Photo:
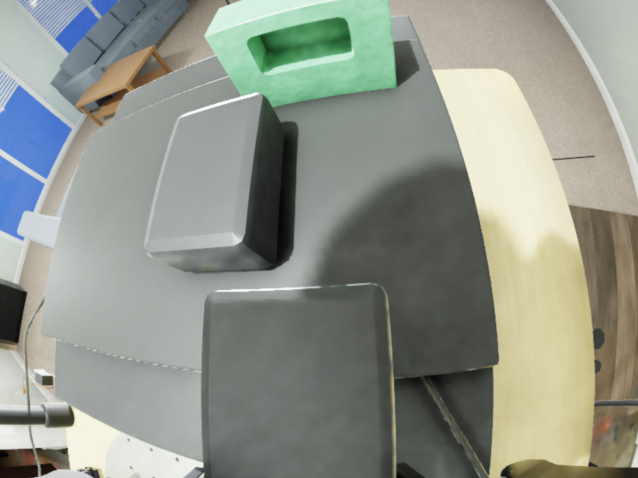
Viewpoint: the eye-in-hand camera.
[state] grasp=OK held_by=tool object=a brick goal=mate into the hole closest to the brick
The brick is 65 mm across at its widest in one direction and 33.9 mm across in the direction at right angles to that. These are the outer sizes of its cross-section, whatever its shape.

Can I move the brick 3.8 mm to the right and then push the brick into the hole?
Not yet. That move goes the wrong way. Tilt the brick's rear end 3 deg away from the viewer, pivoting on its leading end. Twist it 6 deg anticlockwise, as seen from its rear end. Shift the brick 3.8 mm to the left. Then guide it straight in.

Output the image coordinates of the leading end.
(298, 295)

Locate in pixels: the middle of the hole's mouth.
(300, 47)

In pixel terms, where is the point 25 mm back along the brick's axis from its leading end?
(298, 360)

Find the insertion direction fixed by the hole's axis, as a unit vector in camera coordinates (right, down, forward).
[0.00, -0.93, 0.37]

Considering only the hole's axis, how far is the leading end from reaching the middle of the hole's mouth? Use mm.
153.8 mm

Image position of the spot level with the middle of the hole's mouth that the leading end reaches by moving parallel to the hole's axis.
(306, 47)

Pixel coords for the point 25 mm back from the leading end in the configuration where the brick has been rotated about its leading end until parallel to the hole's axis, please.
(297, 360)
